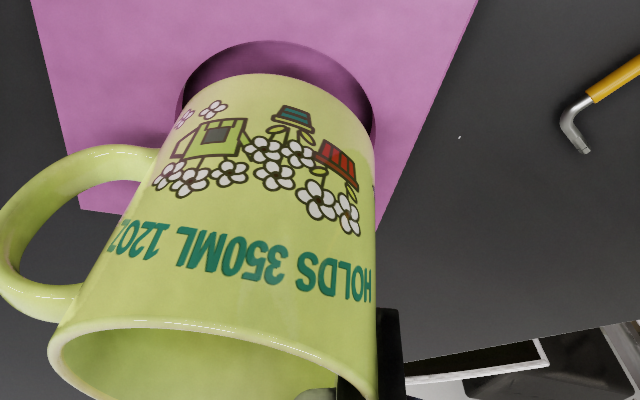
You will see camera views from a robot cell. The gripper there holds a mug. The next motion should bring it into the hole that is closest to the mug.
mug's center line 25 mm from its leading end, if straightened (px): x=271, y=199
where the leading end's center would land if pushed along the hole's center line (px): x=276, y=150
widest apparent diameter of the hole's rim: 202 px
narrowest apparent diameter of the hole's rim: 169 px
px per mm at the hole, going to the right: 2.3

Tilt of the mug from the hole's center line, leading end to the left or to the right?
right

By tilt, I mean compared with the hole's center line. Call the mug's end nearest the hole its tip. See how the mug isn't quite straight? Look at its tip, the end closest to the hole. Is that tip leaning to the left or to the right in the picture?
Right
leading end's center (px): x=275, y=160
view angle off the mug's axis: 43°
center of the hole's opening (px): x=276, y=139
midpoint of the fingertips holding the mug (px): x=366, y=323
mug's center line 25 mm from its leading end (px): x=264, y=203
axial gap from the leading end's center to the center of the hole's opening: 7 mm

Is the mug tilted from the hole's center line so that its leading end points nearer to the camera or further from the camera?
nearer

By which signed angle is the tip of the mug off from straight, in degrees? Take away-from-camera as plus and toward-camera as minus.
-6°

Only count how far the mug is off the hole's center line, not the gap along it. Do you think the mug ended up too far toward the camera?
No

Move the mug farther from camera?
No
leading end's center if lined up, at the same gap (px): x=275, y=149
